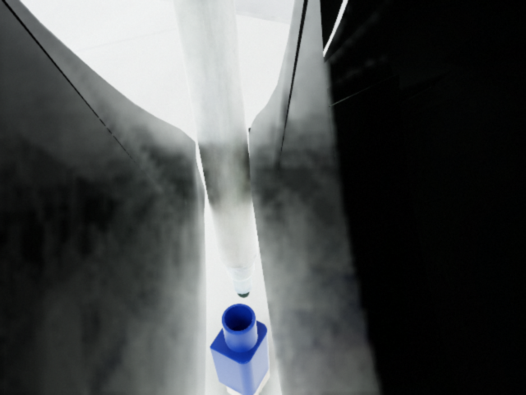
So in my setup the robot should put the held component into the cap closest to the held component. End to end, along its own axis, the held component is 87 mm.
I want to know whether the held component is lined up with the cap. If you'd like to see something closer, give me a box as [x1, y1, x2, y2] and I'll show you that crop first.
[160, 210, 330, 380]
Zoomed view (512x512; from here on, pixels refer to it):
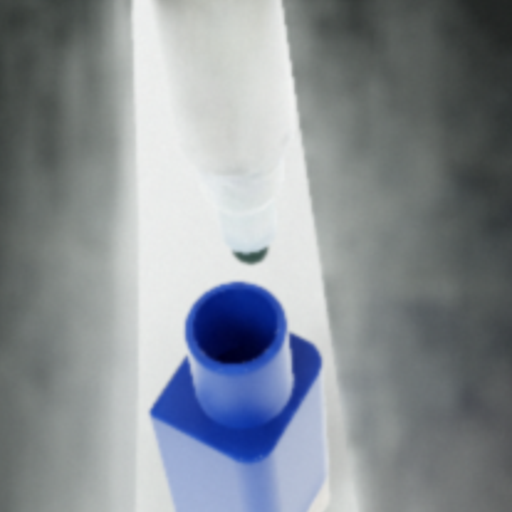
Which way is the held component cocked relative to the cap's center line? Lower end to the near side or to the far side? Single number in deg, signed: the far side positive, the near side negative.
-5
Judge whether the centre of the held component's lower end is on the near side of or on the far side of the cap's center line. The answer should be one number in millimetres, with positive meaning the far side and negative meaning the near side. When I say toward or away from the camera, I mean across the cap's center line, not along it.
+1.8
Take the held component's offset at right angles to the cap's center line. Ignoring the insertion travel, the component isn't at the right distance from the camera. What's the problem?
It's too far from the camera.
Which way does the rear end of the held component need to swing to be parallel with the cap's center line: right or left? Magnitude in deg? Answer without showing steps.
0°
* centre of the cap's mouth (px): (235, 325)
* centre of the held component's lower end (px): (252, 256)
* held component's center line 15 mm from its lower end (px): (235, 137)
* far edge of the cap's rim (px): (230, 288)
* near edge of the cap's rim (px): (240, 363)
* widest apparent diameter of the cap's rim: 85 px
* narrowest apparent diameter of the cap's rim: 75 px
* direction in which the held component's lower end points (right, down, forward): [0.06, 0.75, 0.66]
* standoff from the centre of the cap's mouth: 7.5 mm
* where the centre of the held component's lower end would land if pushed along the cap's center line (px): (258, 303)
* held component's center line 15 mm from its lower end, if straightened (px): (238, 149)
